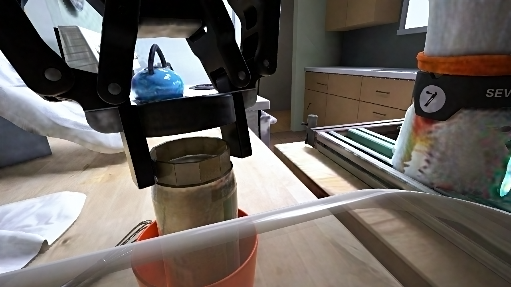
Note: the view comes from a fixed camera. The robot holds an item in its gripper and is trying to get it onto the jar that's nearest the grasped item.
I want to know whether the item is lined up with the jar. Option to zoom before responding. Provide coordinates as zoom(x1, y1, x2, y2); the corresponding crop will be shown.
zoom(110, 50, 270, 210)
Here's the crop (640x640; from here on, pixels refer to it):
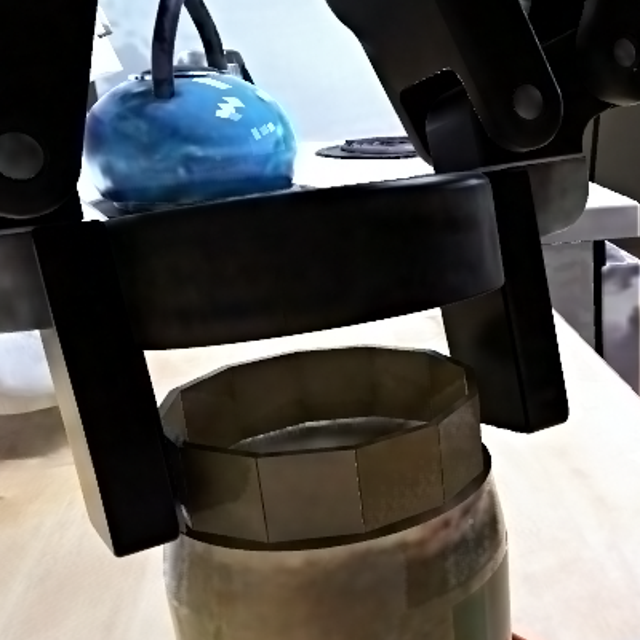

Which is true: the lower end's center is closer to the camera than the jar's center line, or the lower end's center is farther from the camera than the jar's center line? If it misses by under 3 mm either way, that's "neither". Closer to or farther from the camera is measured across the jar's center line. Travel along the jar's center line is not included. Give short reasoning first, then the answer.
Lower end at (320, 314), jar at (322, 391)
Gap along the axis ≈ 11.4 mm
Pushed straight on, it lands at (329, 396)
Its miss has a component of 5.3 px closer to the camera
Scale that way ≈ 2.49 px/mm
Offset = 5.3 / 2.49 = 2.1 mm
Answer: neither

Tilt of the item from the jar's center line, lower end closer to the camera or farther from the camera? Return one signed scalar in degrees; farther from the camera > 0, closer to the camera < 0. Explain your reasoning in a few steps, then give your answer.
Lower end at (320, 314)
10 mm back along its center line: (305, 237)
If it were straight, that would be at (311, 238)
The difference has a component of 2.2 px farther from the camera
At about 1.47 px/mm, that's 2.2 / 1.47 = 1.5 mm
Its back end leans asin(1.5 / 10) = 9° that way, so its lower end points closer to the camera
Answer: -9

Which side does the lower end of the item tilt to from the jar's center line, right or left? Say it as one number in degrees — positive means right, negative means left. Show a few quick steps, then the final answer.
Lower end at (320, 314)
10 mm back along its center line: (305, 237)
If it were straight, that would be at (311, 238)
The difference has a component of 5.5 px left
At about 8.16 px/mm, that's 5.5 / 8.16 = 0.7 mm
Its back end leans asin(0.7 / 10) = 4° that way, so its lower end points right
Answer: 4

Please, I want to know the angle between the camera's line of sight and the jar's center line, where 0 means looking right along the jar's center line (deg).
71

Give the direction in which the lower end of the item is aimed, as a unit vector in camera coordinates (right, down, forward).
[0.13, 0.97, 0.22]

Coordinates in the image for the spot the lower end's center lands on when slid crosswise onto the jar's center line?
(312, 310)
